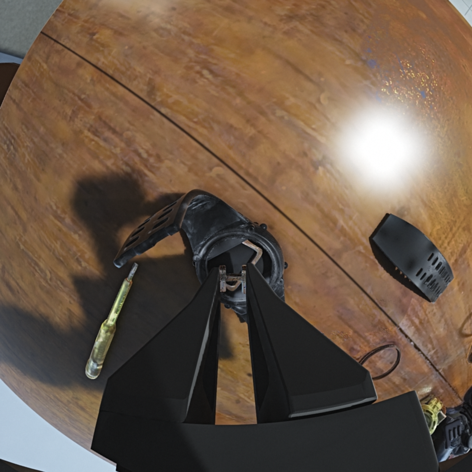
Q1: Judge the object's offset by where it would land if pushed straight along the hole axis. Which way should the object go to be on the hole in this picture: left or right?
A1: right
